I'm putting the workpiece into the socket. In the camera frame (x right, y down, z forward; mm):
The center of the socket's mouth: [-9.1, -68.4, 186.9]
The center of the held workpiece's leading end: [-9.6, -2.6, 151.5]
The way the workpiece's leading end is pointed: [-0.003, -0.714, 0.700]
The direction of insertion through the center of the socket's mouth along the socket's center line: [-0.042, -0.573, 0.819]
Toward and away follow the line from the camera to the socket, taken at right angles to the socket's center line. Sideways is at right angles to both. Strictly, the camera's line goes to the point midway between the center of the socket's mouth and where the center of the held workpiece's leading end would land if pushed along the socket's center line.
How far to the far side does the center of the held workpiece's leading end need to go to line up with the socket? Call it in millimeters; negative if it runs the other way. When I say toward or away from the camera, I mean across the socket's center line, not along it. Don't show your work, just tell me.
-33.7
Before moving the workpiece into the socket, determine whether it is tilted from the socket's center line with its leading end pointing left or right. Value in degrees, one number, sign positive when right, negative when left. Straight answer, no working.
1.8
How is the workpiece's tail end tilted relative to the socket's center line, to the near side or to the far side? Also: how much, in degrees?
Far side, 10.7 degrees
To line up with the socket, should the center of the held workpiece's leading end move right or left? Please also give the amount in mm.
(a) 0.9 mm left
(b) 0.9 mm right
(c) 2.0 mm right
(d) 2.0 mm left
c
